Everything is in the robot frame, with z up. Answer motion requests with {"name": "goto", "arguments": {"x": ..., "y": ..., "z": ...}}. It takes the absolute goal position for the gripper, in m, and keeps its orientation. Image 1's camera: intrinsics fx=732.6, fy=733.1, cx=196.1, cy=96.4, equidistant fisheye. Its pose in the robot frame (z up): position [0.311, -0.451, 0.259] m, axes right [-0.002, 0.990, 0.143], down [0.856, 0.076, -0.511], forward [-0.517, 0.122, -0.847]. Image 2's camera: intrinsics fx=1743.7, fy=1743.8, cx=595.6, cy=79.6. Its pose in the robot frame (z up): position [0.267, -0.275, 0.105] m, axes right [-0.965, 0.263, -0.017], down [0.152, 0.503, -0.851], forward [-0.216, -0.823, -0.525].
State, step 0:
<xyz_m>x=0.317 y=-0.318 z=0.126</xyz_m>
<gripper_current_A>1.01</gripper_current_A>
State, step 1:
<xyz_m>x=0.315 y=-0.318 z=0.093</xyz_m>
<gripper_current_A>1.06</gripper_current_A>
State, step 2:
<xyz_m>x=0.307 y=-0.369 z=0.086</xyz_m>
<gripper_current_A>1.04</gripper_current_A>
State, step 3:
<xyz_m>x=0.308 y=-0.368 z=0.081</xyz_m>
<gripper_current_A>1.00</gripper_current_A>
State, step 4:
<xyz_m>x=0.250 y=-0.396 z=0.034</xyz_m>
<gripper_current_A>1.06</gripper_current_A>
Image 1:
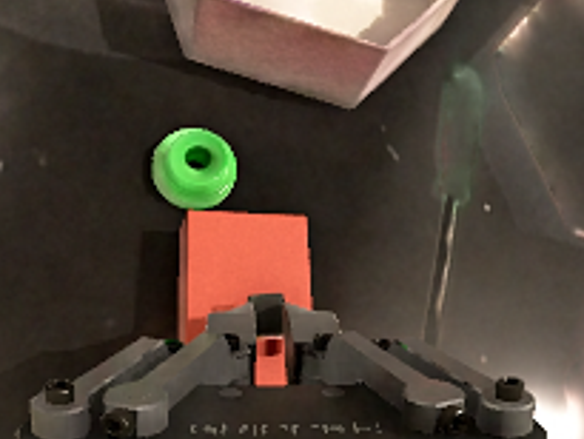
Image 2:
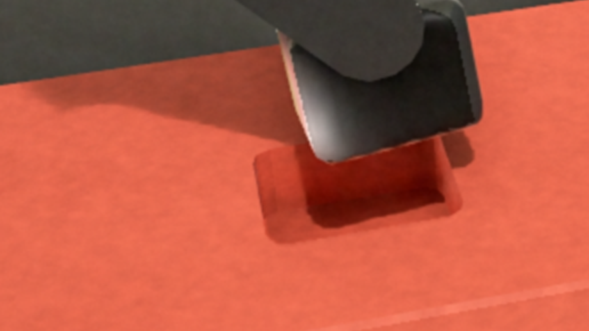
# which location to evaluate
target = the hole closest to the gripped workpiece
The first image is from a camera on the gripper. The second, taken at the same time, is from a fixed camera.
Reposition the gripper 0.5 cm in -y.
{"name": "goto", "arguments": {"x": 0.250, "y": -0.401, "z": 0.034}}

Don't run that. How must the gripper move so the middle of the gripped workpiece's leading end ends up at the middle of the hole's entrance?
{"name": "goto", "arguments": {"x": 0.253, "y": -0.397, "z": 0.029}}

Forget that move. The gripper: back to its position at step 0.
{"name": "goto", "arguments": {"x": 0.317, "y": -0.318, "z": 0.126}}
